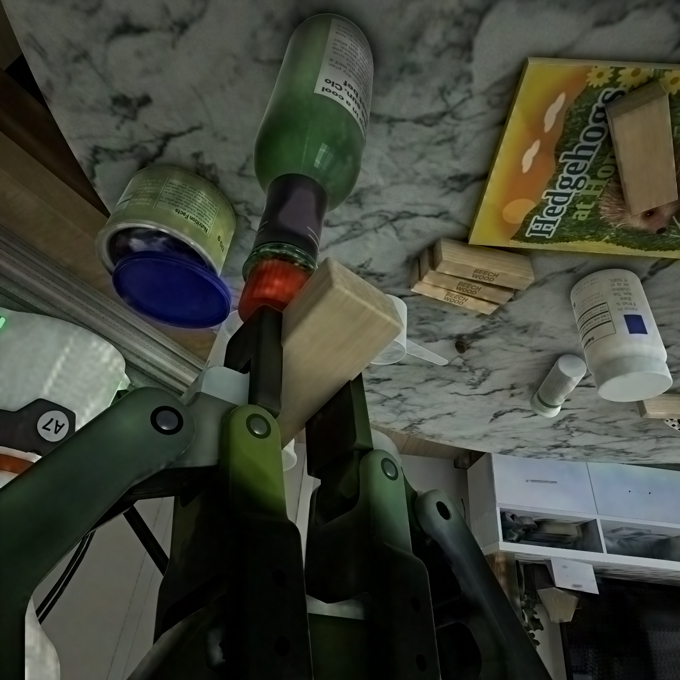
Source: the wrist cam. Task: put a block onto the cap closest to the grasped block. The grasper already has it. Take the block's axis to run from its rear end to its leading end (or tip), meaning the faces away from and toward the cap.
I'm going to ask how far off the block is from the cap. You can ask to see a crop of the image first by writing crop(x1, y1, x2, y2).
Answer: crop(180, 190, 460, 470)
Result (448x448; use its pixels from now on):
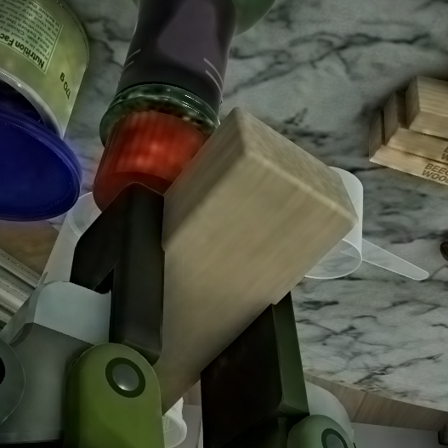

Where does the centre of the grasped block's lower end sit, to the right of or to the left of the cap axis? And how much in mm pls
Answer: 7.7 mm right

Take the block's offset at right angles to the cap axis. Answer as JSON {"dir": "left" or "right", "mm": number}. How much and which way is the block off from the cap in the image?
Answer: {"dir": "right", "mm": 7.7}

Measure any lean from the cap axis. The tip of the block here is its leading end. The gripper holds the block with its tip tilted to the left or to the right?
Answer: The tip is tilted to the left.

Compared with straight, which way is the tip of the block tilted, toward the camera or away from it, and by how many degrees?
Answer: Away from the camera, 20.6°

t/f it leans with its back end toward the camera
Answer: true

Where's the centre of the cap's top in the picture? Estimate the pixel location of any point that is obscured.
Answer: (145, 205)

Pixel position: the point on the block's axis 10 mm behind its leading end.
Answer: (172, 310)

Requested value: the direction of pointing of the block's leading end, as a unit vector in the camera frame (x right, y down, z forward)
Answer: [-0.14, -0.62, 0.77]

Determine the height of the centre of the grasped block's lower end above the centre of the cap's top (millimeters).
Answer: 15.8

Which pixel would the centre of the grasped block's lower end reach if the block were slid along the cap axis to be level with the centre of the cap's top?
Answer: (182, 210)
